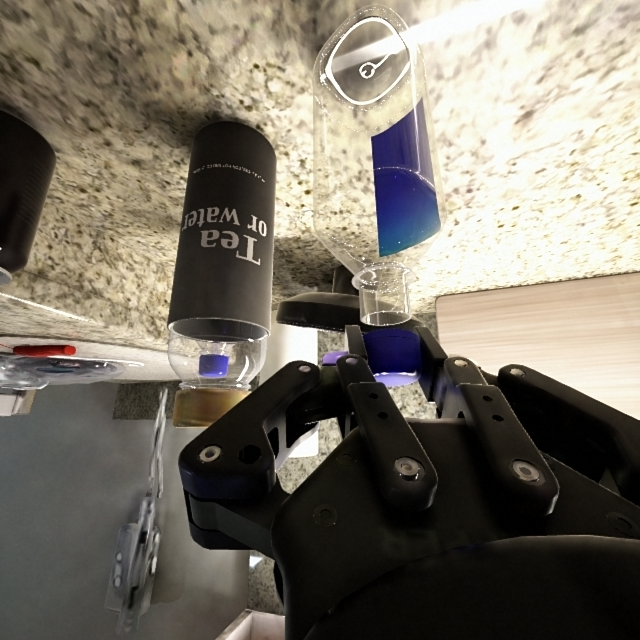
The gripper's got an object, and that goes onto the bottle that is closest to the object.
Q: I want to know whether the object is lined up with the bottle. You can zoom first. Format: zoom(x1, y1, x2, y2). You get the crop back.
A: zoom(320, 280, 430, 390)
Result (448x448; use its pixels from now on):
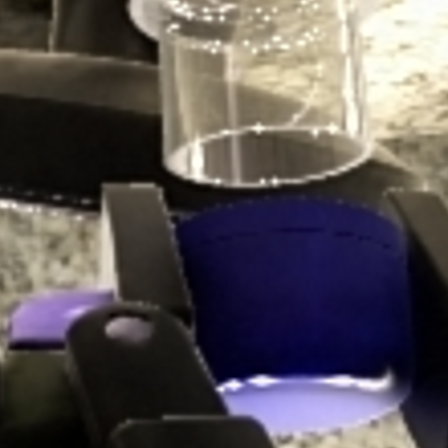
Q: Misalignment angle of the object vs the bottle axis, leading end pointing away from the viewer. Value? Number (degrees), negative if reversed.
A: 9
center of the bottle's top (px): [267, 156]
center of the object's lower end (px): [276, 247]
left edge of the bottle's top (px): [164, 164]
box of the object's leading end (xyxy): [153, 196, 403, 291]
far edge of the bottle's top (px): [269, 185]
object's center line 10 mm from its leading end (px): [282, 325]
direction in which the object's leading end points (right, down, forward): [0.02, -0.90, 0.44]
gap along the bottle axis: 11.1 mm
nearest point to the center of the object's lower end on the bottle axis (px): [273, 244]
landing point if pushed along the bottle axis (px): [269, 160]
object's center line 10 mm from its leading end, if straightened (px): [282, 328]
